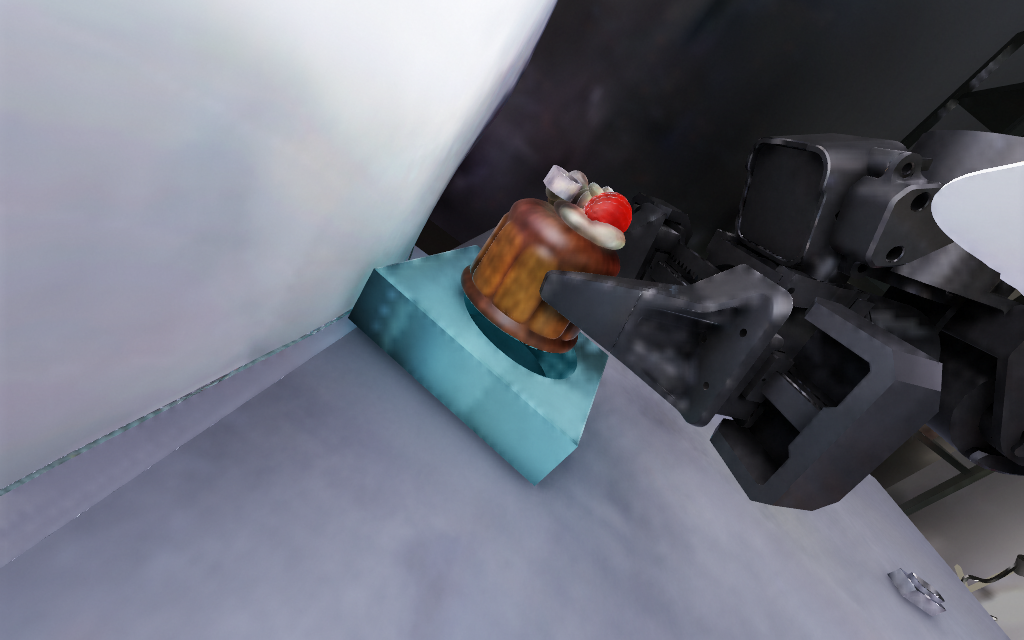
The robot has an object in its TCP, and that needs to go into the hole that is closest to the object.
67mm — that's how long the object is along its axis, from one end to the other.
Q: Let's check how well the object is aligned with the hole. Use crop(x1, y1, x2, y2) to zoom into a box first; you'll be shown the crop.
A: crop(400, 100, 750, 450)
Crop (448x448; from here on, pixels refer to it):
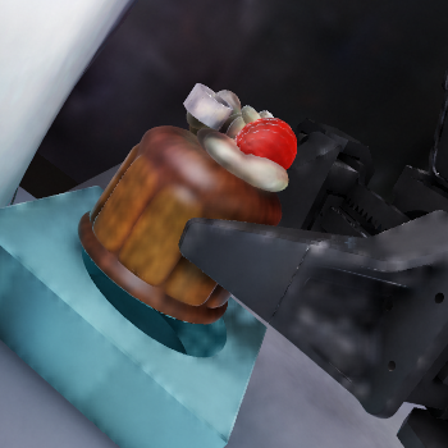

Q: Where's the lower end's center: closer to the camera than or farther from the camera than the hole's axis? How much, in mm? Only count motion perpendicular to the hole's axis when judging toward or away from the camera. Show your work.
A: Lower end at (151, 267), hole at (157, 288)
Gap along the axis ≈ 4.3 mm
Pushed straight in, it lands at (144, 275)
Its miss has a component of 2.4 px farther from the camera
Scale that way ≈ 1.12 px/mm
Offset = 2.4 / 1.12 = 2.1 mm
=> 2.1 mm farther

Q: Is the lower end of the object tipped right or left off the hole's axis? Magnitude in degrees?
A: 4° right

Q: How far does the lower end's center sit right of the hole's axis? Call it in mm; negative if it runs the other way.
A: -6.7

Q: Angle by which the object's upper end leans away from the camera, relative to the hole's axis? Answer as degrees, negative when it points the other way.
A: 1

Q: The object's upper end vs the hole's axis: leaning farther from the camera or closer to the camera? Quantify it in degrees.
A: 1° farther

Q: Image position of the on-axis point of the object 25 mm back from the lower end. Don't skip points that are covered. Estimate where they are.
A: (187, 212)

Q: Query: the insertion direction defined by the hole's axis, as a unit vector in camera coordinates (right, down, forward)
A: [-0.55, 0.71, 0.43]

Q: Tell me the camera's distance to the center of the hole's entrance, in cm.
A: 18.7 cm

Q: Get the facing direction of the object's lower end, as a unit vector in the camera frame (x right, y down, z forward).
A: [-0.50, 0.76, 0.41]

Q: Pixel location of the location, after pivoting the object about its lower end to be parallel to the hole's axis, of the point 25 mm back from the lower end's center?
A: (190, 215)

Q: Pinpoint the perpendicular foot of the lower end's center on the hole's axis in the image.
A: (163, 280)
